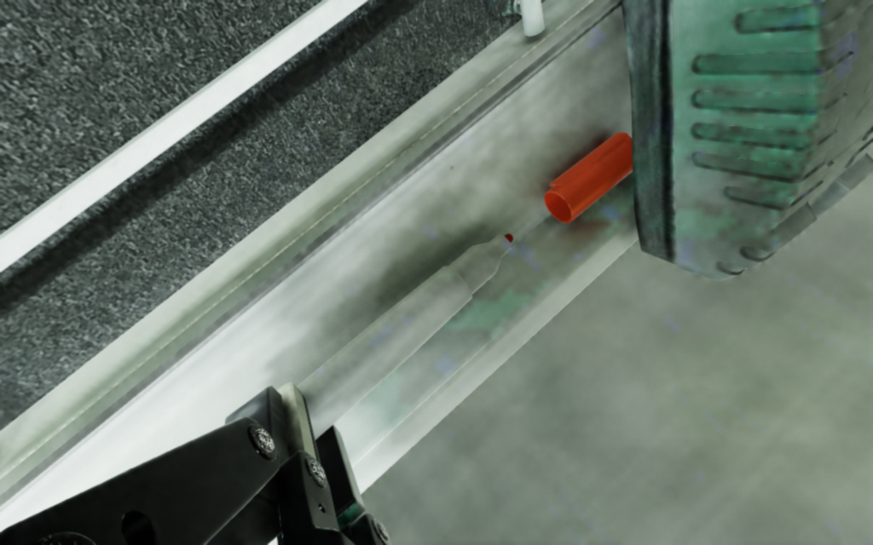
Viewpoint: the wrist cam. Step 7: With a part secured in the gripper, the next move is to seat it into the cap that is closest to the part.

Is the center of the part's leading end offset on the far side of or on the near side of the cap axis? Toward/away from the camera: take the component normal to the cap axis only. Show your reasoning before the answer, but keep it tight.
Leading end at (511, 235), cap at (558, 207)
Gap along the axis ≈ 25.0 mm
Pushed straight in, it lands at (556, 200)
Its miss has a component of 2.7 px to the near side
Scale that way ≈ 1.29 px/mm
Offset = 2.7 / 1.29 = 2.1 mm
Final answer: Near side
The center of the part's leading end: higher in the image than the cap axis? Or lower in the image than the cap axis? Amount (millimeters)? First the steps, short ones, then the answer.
Leading end at (511, 235), cap at (558, 207)
Gap along the axis ≈ 25.0 mm
Pushed straight in, it lands at (556, 200)
Its miss has a component of 6.1 px toward the top of the picture
Scale that way ≈ 2.43 px/mm
Offset = 6.1 / 2.43 = 2.5 mm
Final answer: 2.5 mm higher
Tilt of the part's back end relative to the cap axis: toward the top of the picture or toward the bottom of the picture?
Down
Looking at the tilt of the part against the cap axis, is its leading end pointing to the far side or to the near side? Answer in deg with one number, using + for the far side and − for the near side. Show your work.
If it were straight, the part would be seen about 67° from end-on
It's seen about 61° from end-on
Its back end leans 67 - 61 = 6° to the near side, so its leading end points to the far side
Final answer: 6
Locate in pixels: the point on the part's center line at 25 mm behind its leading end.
(466, 274)
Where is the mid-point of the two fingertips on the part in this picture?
(286, 424)
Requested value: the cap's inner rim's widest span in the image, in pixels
34
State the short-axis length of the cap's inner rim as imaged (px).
18
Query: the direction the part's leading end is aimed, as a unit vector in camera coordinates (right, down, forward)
[0.73, -0.61, 0.31]
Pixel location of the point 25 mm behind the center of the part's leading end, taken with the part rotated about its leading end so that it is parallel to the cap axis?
(463, 273)
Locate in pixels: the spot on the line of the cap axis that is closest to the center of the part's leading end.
(513, 242)
